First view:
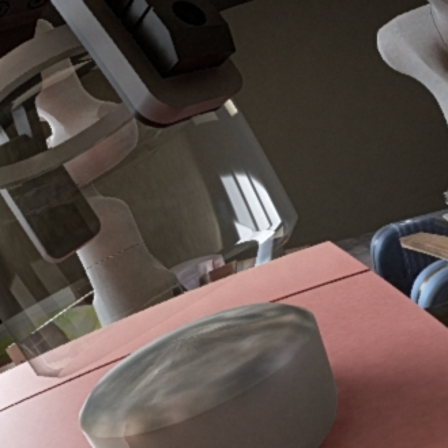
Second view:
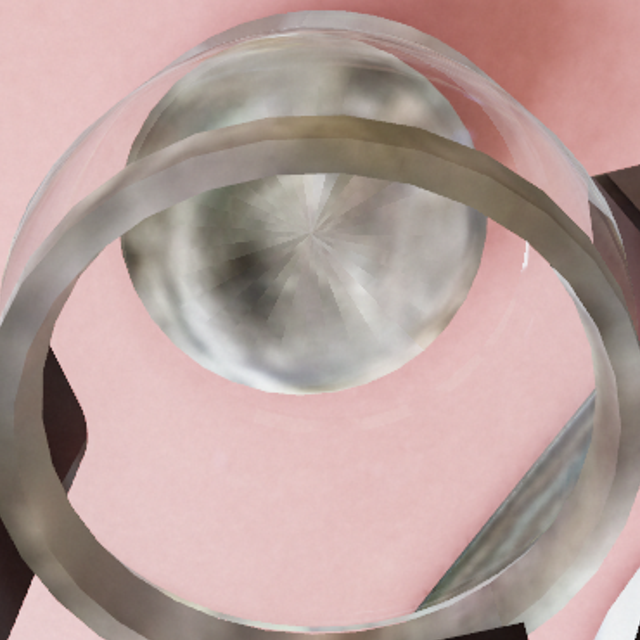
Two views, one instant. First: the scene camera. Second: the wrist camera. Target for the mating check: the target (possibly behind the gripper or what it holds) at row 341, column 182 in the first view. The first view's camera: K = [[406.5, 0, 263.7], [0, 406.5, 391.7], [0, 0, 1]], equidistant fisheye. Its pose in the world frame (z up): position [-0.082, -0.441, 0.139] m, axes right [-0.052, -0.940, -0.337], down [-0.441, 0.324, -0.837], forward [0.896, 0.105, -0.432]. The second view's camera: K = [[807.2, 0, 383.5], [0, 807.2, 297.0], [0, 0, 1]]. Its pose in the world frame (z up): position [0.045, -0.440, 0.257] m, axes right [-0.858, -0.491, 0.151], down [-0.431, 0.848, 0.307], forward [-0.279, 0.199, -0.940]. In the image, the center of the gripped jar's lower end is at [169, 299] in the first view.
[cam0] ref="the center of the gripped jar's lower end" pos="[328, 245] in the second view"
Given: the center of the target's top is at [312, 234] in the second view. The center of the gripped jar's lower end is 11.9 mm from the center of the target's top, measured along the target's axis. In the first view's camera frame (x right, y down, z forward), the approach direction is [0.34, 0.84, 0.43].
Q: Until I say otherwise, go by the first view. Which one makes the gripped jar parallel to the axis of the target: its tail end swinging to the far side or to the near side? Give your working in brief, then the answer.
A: If it were straight, the gripped jar would be seen about 82° from end-on
It's seen about 85° from end-on
Its tail end leans 85 - 82 = 3° to the far side, so its leading end points to the near side
So: Near side
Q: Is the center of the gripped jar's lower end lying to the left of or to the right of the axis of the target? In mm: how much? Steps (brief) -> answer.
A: Leading end at [169, 299], target at [182, 341]
Gap along the axis ≈ 11.9 mm
Pushed straight on, it lands at [188, 340]
Its miss has a component of 4.9 px right
Scale that way ≈ 3.77 px/mm
Offset = 4.9 / 3.77 = 1.3 mm
So: Right, 1.3 mm
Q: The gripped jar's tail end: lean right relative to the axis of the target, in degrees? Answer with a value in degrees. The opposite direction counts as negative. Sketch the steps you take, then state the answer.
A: Leading end at [169, 299]
50 mm back along its center line: [76, 138]
If it were straight, that would be at [96, 124]
The difference has a component of 24.3 px left
At about 4.03 px/mm, that's 24.3 / 4.03 = 6.0 mm
Its tail end leans asin(6.0 / 50) = 7° that way, so its leading end points right
So: -7
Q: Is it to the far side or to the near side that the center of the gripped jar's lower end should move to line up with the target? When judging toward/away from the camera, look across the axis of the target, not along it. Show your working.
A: The first view: leading end at [169, 299], target at [182, 341]
The second view: leading end at [328, 245], target at [312, 234]
Let g be the gap along the axis, d the offset away from the first view's camera, and s the offset to the right in the first view
s ≈ 1.3 mm
In the first view it looks 11.1 mm out along the axis: 0.97 g + 0.25 d = 11.1
In the second view it looks 2.0 mm across the axis (right is positive): -0.87 d + 0.49 s = 2.0
Solving: g = 11.8 mm, d = -1.6 mm
So: Far side
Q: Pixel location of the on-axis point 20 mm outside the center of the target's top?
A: [152, 272]
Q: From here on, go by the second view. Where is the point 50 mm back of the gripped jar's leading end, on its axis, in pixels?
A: [325, 397]
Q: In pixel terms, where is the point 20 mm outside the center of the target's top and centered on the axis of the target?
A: [321, 263]
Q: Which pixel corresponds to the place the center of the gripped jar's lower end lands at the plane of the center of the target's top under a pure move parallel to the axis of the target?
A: [322, 229]
